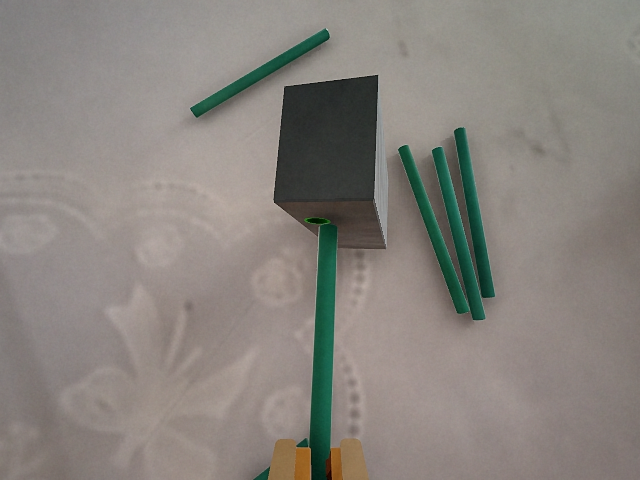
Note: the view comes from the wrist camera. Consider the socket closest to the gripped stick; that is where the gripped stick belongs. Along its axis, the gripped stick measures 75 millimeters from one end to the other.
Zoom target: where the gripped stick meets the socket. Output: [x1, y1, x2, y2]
[250, 170, 400, 320]
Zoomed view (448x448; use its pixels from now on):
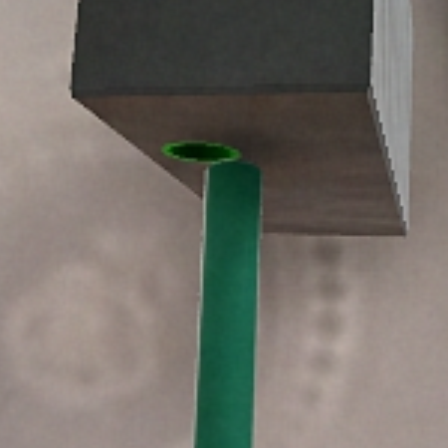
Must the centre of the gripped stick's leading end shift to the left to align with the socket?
yes
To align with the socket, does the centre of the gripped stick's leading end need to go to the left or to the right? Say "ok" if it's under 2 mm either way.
left
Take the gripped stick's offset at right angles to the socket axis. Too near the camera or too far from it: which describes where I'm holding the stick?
Too near the camera.
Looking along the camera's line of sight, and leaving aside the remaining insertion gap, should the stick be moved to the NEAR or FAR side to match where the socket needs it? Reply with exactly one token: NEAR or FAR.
FAR
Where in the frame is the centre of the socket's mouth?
(201, 152)
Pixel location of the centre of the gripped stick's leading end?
(234, 167)
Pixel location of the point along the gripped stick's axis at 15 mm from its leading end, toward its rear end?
(227, 335)
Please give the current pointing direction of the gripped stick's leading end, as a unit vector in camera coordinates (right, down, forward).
[0.04, -0.97, 0.23]
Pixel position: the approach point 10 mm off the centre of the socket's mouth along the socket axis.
(194, 258)
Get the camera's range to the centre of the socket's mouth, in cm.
8.4 cm
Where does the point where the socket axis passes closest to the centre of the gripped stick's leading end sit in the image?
(200, 172)
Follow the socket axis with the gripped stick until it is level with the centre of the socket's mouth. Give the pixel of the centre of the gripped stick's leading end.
(235, 146)
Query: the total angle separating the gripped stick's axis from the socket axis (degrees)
3
